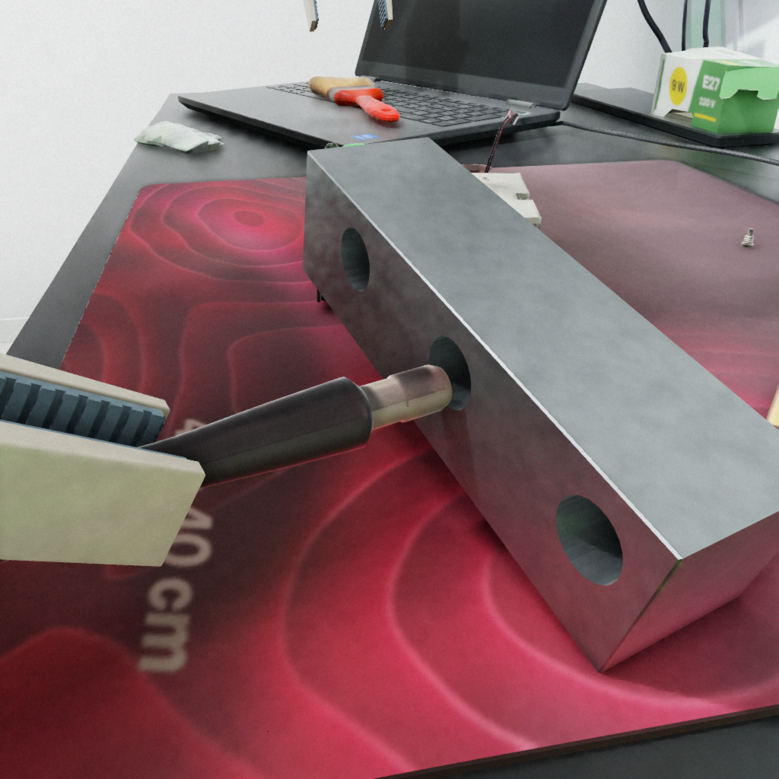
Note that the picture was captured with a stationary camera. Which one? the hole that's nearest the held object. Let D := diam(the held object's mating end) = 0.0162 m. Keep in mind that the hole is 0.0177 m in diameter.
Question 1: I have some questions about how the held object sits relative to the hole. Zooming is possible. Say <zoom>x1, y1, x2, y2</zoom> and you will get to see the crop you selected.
<zoom>210, 240, 520, 550</zoom>
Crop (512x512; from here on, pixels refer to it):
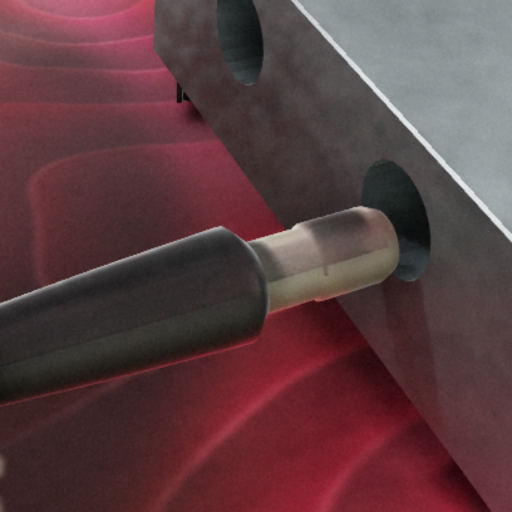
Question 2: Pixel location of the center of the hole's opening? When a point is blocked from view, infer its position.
(394, 220)
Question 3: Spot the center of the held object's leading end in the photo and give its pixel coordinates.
(381, 240)
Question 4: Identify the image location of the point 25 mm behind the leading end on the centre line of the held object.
(223, 287)
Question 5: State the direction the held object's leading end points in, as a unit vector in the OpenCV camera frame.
[0.88, -0.25, 0.41]
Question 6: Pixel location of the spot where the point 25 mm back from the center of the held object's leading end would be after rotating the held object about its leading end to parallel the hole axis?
(223, 286)
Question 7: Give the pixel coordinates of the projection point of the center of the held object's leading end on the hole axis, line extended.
(383, 223)
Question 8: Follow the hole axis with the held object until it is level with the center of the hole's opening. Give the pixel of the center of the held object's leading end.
(392, 237)
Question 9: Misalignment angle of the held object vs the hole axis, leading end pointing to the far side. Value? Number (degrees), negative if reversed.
0.0
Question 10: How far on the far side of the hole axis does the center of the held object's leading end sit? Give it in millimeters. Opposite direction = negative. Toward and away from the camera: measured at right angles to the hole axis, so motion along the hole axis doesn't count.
1.9
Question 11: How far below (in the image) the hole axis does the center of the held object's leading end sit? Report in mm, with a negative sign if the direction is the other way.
2.2
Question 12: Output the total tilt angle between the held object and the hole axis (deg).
0.2
